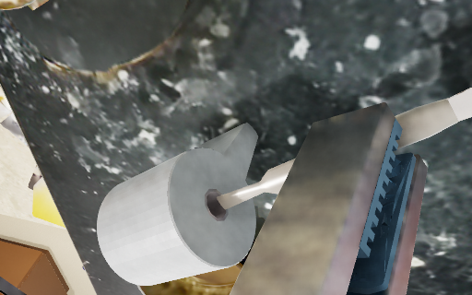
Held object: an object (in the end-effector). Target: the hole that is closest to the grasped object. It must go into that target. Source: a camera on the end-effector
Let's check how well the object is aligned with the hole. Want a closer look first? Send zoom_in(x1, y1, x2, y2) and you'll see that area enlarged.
zoom_in(170, 150, 270, 250)
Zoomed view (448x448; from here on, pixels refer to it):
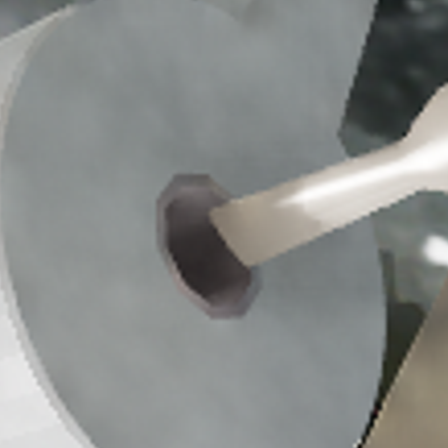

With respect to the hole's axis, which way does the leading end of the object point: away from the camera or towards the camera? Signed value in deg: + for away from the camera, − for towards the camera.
-6

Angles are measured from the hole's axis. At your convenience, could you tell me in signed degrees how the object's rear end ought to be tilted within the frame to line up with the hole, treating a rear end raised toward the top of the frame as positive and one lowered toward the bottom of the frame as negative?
-2°

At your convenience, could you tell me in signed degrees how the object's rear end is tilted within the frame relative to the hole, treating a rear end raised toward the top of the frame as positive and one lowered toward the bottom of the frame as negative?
+2°

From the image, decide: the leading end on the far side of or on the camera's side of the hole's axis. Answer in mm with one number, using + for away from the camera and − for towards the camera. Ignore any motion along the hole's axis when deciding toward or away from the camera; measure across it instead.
-1.5

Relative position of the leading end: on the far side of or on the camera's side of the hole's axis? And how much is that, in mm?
camera's side, 1.5 mm

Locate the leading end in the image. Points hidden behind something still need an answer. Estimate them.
x=229, y=239

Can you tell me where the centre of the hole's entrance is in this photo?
x=209, y=245

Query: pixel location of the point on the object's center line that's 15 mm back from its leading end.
x=379, y=177

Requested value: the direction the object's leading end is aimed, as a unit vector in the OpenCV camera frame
[-0.78, 0.37, 0.51]

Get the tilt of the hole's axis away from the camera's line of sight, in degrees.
48°

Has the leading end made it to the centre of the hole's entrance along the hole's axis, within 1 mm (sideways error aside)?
no

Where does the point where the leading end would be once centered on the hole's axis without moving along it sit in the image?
x=240, y=234

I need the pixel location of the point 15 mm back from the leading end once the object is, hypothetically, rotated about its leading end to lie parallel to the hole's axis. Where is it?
x=371, y=187

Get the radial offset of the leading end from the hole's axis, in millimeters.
1.5 mm
